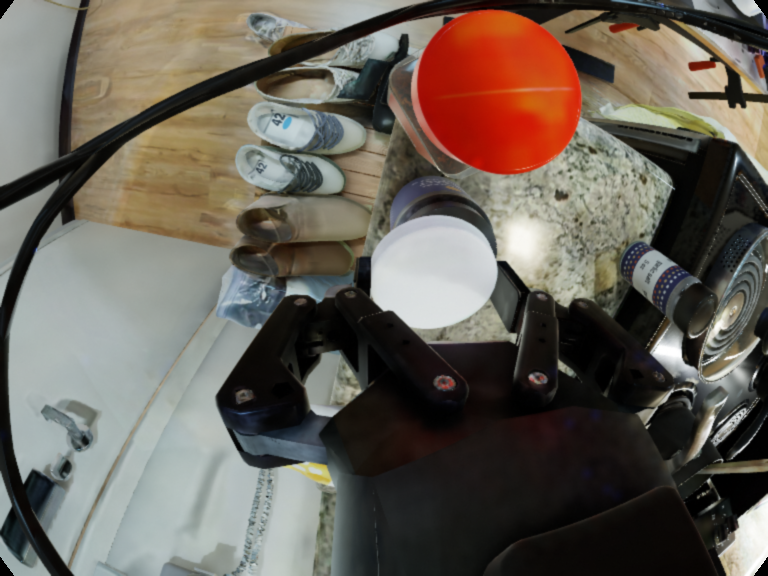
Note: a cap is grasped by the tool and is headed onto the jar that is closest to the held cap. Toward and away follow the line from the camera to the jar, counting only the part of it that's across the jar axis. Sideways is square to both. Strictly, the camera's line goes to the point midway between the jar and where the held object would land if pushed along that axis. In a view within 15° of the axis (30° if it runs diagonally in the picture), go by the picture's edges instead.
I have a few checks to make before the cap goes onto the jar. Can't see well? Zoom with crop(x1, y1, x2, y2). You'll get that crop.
crop(320, 110, 590, 380)
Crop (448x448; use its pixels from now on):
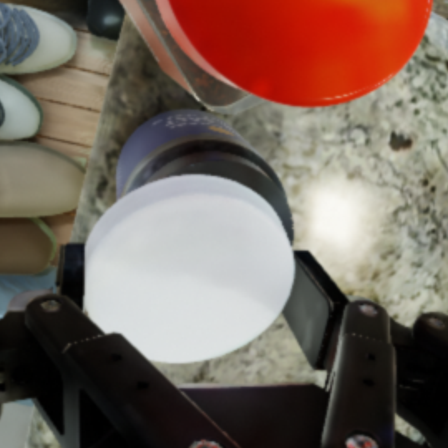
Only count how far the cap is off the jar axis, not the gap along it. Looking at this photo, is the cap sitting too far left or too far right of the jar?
It's sitting too far left.
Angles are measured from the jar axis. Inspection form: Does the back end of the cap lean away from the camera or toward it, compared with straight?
The back end leans 11° away from the camera.
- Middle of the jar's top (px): (214, 243)
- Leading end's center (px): (186, 267)
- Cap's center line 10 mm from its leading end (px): (190, 287)
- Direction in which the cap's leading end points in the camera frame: [-0.01, -0.66, 0.75]
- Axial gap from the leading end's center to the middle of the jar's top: 14.4 mm
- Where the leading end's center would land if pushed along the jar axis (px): (180, 248)
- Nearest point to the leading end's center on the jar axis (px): (222, 262)
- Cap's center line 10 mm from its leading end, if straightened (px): (190, 282)
